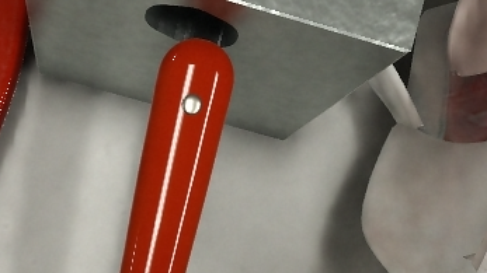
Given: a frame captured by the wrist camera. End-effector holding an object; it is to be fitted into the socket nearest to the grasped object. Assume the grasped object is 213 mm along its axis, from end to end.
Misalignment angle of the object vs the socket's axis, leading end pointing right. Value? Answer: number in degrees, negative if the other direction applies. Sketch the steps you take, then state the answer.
Leading end at (204,40)
50 mm back along its center line: (158,243)
If it were straight, that would be at (153,241)
The difference has a component of 5.5 px right
At about 4.05 px/mm, that's 5.5 / 4.05 = 1.4 mm
Its rear end leans asin(1.4 / 50) = 2° that way, so its leading end points left
Answer: -2
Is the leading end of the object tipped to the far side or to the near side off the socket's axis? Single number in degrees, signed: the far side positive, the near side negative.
-5
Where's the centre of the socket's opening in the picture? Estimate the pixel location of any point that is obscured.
(191,27)
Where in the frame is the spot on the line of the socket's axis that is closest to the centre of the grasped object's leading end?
(188,37)
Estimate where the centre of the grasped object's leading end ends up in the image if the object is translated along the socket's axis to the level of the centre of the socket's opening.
(206,30)
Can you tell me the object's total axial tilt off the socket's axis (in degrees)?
5°
